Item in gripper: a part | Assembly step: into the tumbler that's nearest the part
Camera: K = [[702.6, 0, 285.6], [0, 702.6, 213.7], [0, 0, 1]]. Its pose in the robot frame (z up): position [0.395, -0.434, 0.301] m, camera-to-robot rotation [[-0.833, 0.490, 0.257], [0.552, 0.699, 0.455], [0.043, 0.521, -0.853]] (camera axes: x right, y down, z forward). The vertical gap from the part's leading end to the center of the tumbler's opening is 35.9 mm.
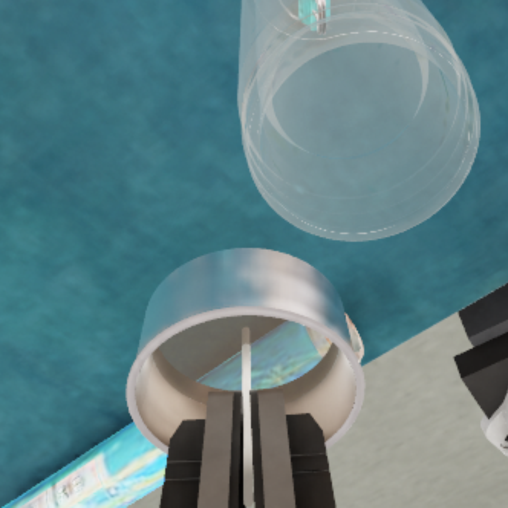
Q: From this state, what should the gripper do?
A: Swing the part's rear end 2° nearer to the camera, pivoting on its leading end. Shift the part 35 mm to the right and 26 mm nearer to the camera. Then guide it straight in.

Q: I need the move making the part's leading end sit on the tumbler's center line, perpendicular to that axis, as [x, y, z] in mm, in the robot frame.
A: [-42.7, -7.8, 0.0]

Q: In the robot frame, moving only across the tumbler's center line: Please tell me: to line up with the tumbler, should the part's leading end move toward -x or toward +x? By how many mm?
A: -x, 43 mm

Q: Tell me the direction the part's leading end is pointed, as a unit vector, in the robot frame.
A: [-0.01, -0.04, -1.00]

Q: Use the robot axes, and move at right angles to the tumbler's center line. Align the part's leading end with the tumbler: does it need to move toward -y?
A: yes

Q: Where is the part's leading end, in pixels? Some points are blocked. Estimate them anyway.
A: (245, 327)

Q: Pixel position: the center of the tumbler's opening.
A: (363, 144)

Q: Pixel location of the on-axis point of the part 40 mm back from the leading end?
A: (248, 472)

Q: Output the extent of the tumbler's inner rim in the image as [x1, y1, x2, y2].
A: [258, 42, 467, 232]

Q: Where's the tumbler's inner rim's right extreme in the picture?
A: (468, 131)

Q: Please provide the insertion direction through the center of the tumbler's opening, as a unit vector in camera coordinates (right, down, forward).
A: [-0.04, -0.52, 0.85]

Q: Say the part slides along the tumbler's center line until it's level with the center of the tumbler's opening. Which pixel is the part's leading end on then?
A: (246, 243)

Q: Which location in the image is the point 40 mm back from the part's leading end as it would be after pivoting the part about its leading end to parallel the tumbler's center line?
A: (244, 467)
